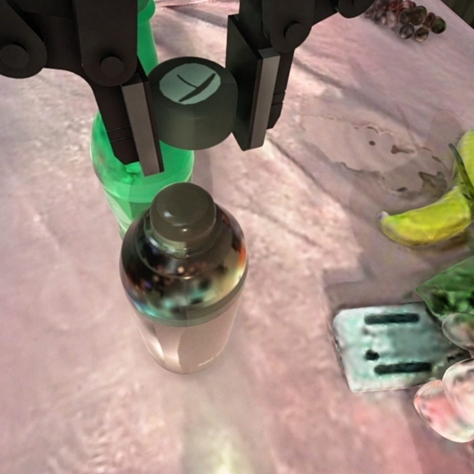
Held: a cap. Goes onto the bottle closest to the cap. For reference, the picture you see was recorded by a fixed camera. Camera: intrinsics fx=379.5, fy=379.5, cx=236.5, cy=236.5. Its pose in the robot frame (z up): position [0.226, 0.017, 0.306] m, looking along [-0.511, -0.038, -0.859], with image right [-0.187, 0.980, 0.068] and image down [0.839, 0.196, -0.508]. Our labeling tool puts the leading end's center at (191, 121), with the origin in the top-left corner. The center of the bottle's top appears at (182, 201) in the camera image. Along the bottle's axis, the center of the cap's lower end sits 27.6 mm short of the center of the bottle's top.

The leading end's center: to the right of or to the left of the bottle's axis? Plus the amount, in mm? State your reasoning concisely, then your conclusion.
Leading end at (191, 121), bottle at (182, 201)
Gap along the axis ≈ 27.6 mm
Pushed straight on, it lands at (194, 173)
Its miss has a component of 13.5 px to the right
Scale that way ≈ 2.55 px/mm
Offset = 13.5 / 2.55 = 5.3 mm
So: right, 5.3 mm
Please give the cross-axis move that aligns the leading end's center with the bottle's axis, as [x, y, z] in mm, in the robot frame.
[14.6, -0.9, 0.0]
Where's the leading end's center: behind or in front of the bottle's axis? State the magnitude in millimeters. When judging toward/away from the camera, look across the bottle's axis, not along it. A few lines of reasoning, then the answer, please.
Leading end at (191, 121), bottle at (182, 201)
Gap along the axis ≈ 27.6 mm
Pushed straight on, it lands at (194, 173)
Its miss has a component of 27.5 px away from the viewer
Scale that way ≈ 2.02 px/mm
Offset = 27.5 / 2.02 = 13.6 mm
So: behind, 13.6 mm
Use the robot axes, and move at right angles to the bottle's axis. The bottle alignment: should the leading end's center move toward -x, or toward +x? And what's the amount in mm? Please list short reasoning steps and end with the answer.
Move to the right ≈ -5.3 mm, along [-0.30, 0.95, 0.00]
Move away from the viewer ≈ -13.6 mm, along [-0.95, -0.30, 0.00]
x: -5.3 × -0.3 + -13.6 × -0.95 = 14.5 mm
So: +x, 14.5 mm
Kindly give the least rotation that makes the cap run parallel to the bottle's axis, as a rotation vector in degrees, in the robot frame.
[0, -1, 0]
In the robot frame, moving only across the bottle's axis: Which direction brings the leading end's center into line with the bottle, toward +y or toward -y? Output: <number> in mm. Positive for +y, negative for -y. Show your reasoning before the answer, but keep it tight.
Move to the right ≈ -5.3 mm, along [-0.30, 0.95, 0.00]
Move away from the viewer ≈ -13.6 mm, along [-0.95, -0.30, 0.00]
y: -5.3 × 0.95 + -13.6 × -0.3 = -1.0 mm
So: -1.0
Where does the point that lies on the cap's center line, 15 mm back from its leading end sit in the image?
(189, 83)
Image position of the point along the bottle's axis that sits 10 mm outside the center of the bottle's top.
(181, 185)
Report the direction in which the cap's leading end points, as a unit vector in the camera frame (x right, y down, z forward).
[-0.07, 0.50, 0.86]
